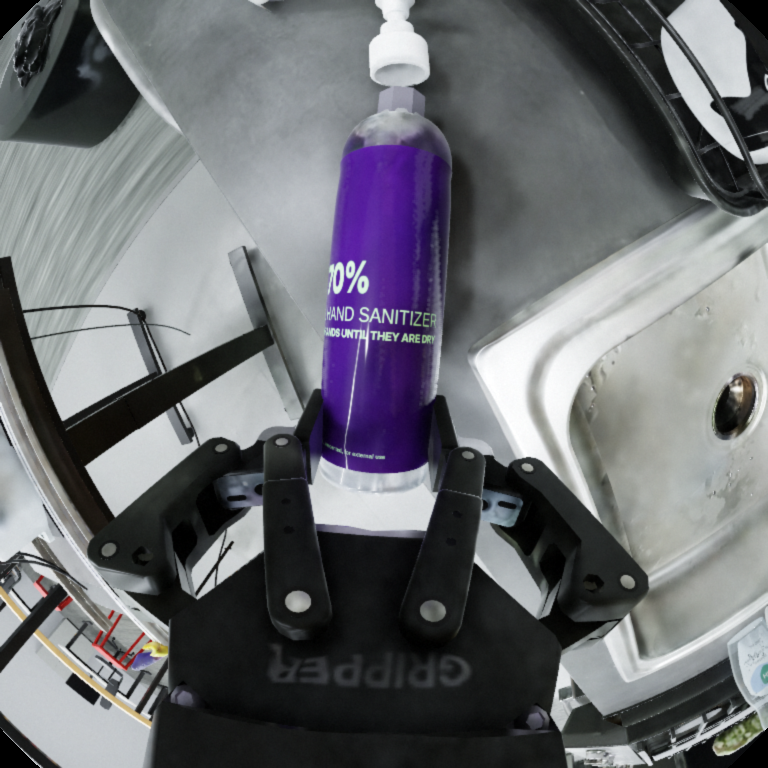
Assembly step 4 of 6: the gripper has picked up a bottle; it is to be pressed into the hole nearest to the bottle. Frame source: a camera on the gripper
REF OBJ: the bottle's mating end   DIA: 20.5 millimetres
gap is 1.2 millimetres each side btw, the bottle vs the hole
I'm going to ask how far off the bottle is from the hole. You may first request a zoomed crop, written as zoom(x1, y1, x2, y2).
zoom(250, 20, 490, 260)
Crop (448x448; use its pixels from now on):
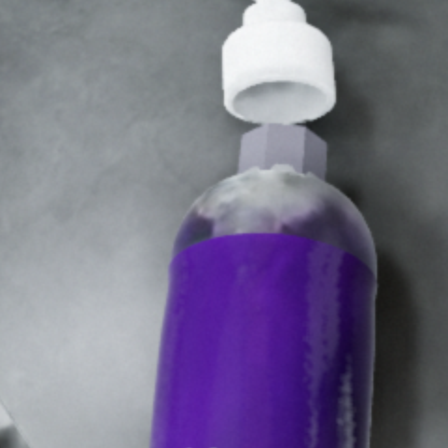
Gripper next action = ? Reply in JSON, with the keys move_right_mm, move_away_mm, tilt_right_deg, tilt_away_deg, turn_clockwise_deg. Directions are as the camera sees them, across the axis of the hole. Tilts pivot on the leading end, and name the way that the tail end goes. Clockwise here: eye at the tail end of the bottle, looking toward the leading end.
{"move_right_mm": -0.1, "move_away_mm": -4.5, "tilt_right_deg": 6, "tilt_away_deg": 11, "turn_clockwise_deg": 0}
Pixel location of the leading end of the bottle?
(283, 147)
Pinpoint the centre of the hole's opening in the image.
(280, 102)
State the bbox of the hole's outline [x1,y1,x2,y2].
[231, 80, 327, 122]
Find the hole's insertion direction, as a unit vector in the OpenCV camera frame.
[-0.04, -0.94, -0.34]
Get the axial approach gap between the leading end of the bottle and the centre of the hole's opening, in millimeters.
11.5 mm
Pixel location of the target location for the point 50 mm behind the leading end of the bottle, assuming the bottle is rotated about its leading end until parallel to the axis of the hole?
(292, 330)
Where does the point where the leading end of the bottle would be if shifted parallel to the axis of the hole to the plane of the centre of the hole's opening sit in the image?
(281, 110)
